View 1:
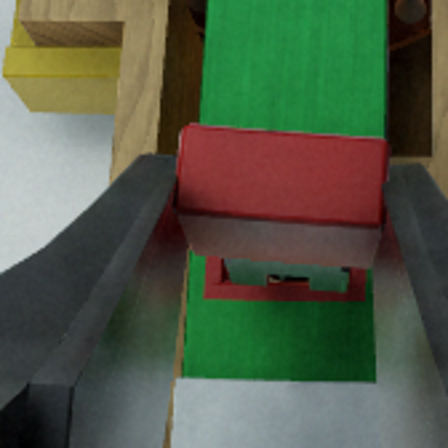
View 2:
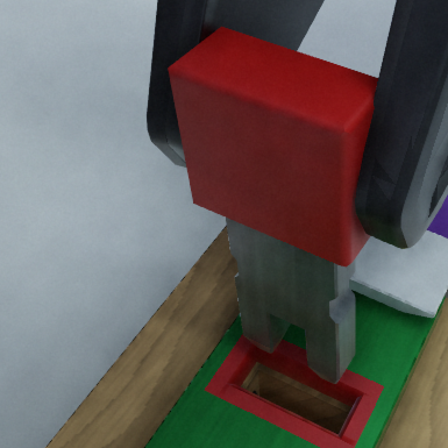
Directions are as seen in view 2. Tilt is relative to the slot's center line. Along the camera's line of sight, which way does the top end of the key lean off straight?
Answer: Away from the camera

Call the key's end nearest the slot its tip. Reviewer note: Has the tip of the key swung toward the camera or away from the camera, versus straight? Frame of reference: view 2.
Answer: The tip has swung 3.5° toward the camera.

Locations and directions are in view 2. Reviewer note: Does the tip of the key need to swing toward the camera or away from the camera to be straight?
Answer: The tip needs to swing 3.5° away from the camera.

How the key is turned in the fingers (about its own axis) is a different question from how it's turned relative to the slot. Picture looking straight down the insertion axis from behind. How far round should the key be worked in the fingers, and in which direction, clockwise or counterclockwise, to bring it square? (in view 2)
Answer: 2.1° counterclockwise

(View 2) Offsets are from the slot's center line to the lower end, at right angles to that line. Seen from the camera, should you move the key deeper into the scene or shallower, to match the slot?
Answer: Shallower

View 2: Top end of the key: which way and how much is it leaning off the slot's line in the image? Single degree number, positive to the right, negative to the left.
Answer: -3.2°

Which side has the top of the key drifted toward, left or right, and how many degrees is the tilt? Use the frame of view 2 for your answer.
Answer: Left, 3.2°

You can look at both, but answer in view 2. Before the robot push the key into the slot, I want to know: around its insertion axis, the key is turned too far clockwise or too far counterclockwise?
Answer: Too far clockwise
